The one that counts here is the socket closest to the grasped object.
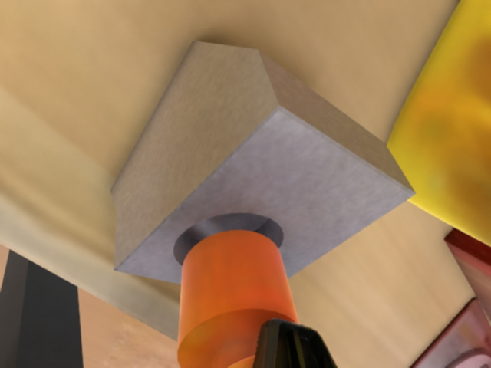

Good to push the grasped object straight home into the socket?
No. Tilt the grasped object's back end 16° to the far side, pivoting on its leading end. Move the grasped object 2 mm to the near side. Then guide it straight in.
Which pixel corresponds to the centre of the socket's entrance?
(229, 246)
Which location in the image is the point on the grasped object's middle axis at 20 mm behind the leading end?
(241, 319)
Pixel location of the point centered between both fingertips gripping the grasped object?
(234, 366)
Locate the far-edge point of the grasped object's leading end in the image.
(238, 301)
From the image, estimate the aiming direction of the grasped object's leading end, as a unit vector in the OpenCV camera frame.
[-0.15, -0.54, 0.83]
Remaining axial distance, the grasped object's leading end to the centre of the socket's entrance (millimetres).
7 mm
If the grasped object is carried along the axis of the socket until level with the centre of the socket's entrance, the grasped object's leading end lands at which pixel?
(229, 250)
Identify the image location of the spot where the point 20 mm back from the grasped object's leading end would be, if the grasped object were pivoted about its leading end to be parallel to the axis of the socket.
(243, 328)
